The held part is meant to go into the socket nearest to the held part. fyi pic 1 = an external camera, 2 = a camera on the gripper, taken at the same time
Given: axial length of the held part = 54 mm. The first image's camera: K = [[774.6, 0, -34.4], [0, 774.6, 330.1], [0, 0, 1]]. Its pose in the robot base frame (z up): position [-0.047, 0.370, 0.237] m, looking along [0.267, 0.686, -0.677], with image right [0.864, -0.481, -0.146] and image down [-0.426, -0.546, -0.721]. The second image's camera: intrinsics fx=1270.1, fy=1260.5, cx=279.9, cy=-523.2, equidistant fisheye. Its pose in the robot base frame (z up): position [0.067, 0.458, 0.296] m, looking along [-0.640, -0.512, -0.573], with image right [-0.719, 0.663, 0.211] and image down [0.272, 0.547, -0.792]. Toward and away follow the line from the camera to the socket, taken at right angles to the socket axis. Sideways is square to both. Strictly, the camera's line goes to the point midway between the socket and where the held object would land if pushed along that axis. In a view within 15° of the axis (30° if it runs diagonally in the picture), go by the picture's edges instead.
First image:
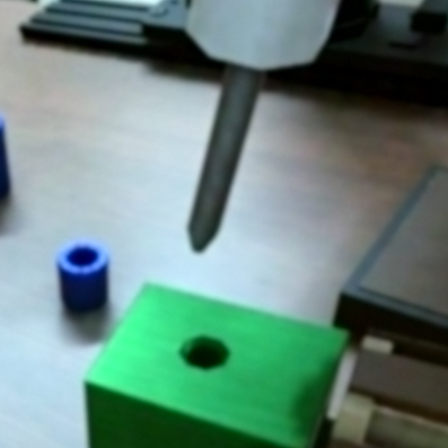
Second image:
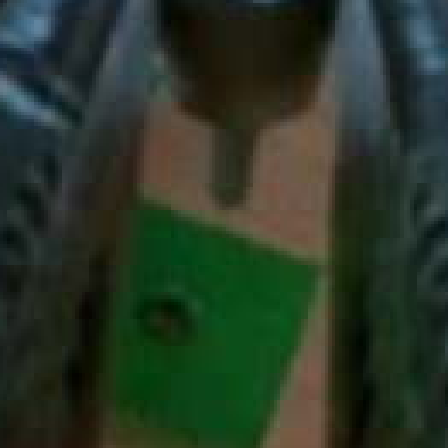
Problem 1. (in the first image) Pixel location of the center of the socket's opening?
[204, 352]
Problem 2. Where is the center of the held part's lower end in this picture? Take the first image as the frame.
[197, 251]
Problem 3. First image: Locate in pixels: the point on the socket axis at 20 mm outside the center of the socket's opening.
[212, 260]
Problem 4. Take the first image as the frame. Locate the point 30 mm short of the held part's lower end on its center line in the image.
[250, 53]
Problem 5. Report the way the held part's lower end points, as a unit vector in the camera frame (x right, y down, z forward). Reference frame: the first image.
[0.02, 0.67, 0.74]
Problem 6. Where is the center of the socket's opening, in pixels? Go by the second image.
[169, 314]
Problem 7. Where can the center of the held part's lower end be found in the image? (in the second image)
[228, 205]
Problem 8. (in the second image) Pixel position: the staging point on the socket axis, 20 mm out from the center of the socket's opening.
[195, 268]
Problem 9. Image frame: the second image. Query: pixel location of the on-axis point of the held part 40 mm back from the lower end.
[247, 15]
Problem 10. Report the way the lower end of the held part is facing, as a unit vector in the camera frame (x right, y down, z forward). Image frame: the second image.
[-0.07, 0.83, 0.55]
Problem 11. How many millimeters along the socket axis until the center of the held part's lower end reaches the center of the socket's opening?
26 mm
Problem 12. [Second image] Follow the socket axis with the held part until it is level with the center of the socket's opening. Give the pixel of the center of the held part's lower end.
[190, 274]
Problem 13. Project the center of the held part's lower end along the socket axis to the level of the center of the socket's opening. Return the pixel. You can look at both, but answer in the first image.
[188, 376]
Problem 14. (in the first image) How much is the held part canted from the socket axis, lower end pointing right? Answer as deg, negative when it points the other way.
-8
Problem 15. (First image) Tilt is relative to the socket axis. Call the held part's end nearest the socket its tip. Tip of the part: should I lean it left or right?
Right.
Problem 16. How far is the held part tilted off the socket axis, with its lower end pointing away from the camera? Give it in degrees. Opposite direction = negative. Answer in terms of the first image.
2
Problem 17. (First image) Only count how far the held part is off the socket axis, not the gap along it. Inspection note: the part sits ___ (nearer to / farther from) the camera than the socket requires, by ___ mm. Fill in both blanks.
Nearer to, 6 mm
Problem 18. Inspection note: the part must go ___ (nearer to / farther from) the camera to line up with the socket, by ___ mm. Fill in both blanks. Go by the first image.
Farther from, 6 mm
